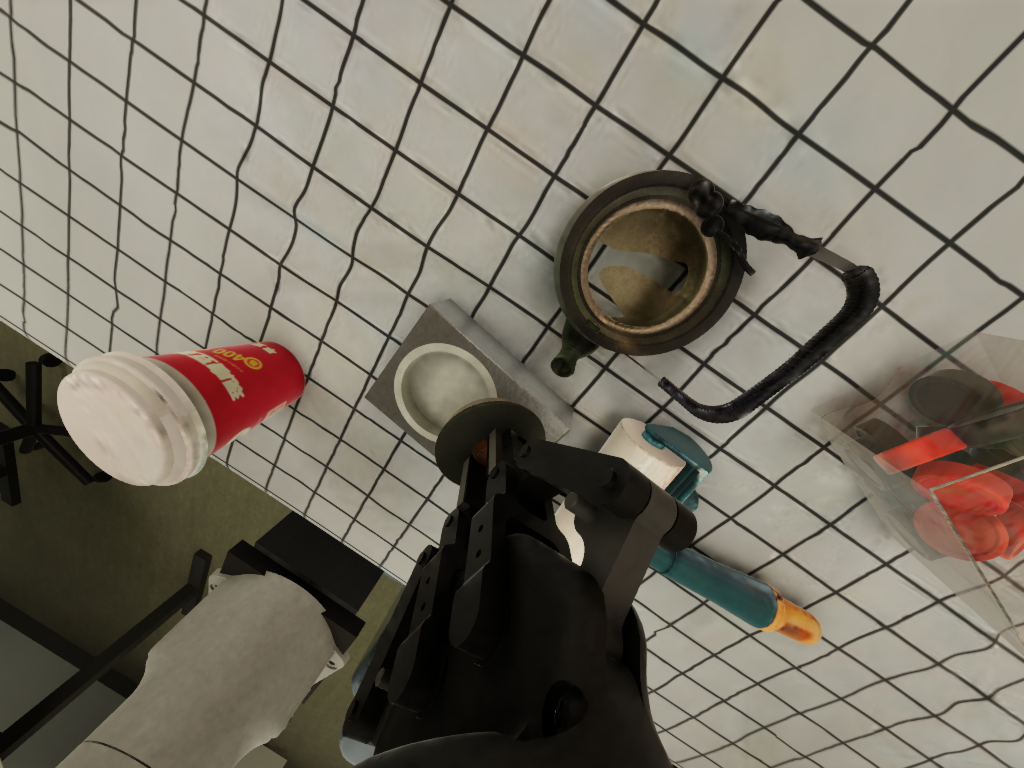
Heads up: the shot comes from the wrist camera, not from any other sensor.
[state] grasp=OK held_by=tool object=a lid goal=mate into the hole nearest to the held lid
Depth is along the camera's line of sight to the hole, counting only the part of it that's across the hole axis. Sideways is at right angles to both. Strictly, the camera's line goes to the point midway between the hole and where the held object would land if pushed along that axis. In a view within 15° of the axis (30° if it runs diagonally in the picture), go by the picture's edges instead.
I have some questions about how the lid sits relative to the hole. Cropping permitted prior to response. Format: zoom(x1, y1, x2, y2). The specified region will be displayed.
zoom(380, 220, 720, 560)
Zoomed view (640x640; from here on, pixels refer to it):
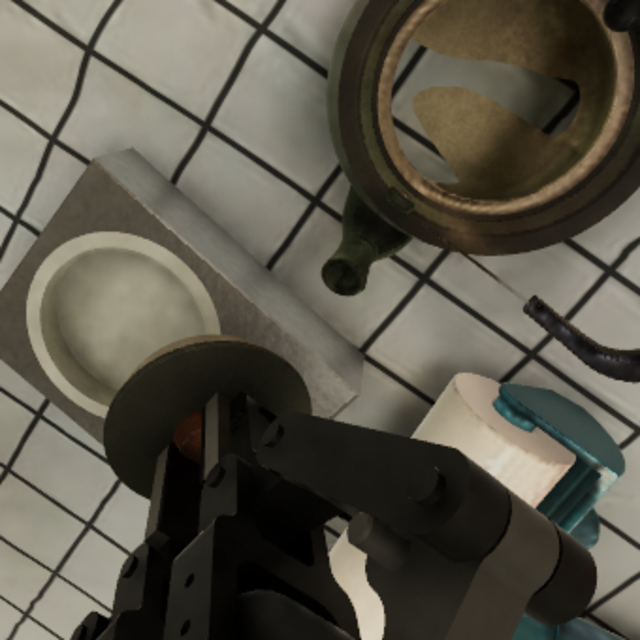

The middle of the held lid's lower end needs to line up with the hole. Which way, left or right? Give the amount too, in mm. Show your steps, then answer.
Leading end at [204, 404], hole at [121, 333]
Gap along the axis ≈ 27.7 mm
Pushed straight in, it lands at [226, 366]
Its miss has a component of 102.9 px right
Scale that way ≈ 2.88 px/mm
Offset = 102.9 / 2.88 = 35.7 mm
Answer: left, 35.7 mm

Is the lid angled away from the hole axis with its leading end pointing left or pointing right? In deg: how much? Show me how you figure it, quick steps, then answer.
Leading end at [204, 404]
10 mm back along its center line: [209, 426]
If it were straight, that would be at [194, 421]
The difference has a component of 15.0 px right
At about 3.43 px/mm, that's 15.0 / 3.43 = 4.4 mm
Its back end leans asin(4.4 / 10) = 26° that way, so its leading end points left
Answer: left, 26 degrees

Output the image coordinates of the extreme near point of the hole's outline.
[168, 268]

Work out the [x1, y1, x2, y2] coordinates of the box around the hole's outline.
[40, 247, 206, 411]

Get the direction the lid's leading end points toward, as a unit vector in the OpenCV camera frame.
[-0.22, -0.50, 0.84]

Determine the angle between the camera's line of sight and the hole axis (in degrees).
32 degrees

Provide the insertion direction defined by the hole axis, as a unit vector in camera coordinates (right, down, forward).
[0.21, -0.34, 0.92]
